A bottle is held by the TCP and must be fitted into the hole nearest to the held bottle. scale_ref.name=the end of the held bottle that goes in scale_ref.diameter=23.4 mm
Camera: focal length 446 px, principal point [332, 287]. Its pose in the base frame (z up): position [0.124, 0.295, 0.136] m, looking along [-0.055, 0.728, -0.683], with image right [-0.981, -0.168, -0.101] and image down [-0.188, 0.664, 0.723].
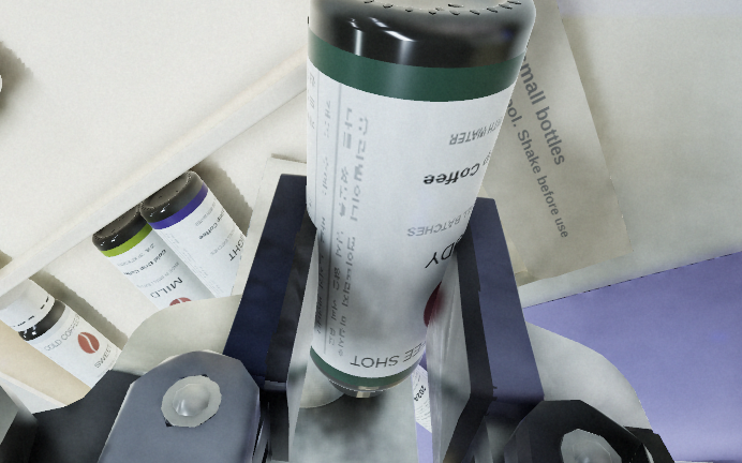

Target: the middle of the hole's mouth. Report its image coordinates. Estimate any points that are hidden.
[303, 357]
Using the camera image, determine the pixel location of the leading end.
[360, 364]
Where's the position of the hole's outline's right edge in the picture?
[355, 374]
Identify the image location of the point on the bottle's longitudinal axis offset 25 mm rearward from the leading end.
[373, 285]
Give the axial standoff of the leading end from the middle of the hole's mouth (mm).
3.1
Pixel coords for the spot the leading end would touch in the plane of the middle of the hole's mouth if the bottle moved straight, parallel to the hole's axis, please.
[357, 372]
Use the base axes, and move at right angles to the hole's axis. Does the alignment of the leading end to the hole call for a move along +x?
Yes
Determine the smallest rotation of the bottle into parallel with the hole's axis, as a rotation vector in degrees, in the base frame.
[0, 0, -7]
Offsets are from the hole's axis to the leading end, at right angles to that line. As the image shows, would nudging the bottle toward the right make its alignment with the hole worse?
Yes
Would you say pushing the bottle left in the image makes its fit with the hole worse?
No
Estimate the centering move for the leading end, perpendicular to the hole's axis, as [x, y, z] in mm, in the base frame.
[12.3, 0.0, -1.2]
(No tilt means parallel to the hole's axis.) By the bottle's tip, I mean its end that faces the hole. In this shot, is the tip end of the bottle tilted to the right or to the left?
It's tilted to the right.
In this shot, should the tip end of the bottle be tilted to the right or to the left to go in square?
It should be tilted to the left.
